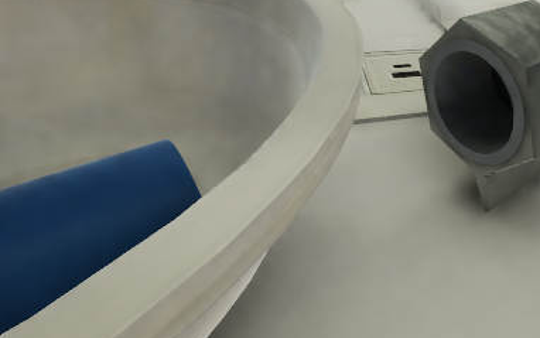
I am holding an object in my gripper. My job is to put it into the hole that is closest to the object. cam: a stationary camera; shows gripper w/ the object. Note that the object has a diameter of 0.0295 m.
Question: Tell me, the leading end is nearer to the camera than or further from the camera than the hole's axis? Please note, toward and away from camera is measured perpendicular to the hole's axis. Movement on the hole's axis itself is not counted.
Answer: further
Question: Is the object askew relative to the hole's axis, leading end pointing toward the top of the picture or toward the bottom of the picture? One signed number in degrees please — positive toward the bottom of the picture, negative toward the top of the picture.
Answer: 0
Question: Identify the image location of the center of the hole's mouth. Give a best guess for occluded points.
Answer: (470, 104)
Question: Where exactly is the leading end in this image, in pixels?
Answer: (198, 209)
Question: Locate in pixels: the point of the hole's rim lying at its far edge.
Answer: (440, 116)
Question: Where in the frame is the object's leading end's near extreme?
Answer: (205, 205)
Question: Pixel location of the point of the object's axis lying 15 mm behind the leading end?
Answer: (98, 251)
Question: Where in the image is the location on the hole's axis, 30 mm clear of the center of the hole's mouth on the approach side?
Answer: (383, 143)
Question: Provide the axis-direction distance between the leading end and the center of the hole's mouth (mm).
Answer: 67.8
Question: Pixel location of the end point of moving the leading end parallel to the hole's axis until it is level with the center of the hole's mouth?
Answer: (453, 100)
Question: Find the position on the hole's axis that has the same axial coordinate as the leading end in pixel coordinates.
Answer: (207, 222)
